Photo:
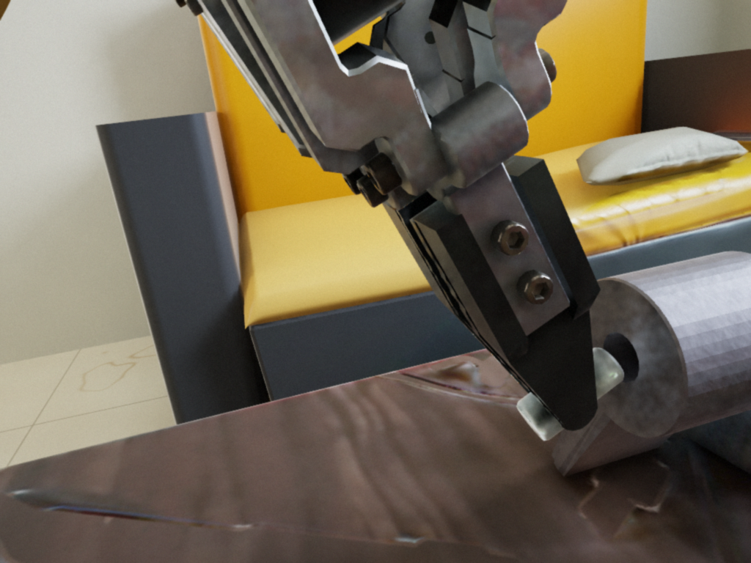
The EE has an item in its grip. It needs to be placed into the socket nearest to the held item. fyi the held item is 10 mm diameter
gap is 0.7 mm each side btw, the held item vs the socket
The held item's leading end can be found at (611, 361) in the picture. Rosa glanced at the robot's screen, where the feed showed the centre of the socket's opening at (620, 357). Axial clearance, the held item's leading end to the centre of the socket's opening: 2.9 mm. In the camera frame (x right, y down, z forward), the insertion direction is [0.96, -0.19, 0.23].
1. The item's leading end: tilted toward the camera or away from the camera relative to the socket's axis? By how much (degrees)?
toward, 17°

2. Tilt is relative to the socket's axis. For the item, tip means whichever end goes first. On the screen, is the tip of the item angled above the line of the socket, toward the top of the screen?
Yes

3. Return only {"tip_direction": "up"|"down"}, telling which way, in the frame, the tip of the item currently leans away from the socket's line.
{"tip_direction": "up"}

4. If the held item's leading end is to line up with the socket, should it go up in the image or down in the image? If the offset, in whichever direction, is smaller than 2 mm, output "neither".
neither
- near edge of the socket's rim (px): (636, 353)
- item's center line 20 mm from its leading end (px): (538, 416)
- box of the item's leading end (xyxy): [596, 345, 626, 378]
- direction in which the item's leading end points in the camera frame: [0.80, -0.59, 0.03]
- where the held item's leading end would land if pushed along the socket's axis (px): (622, 358)
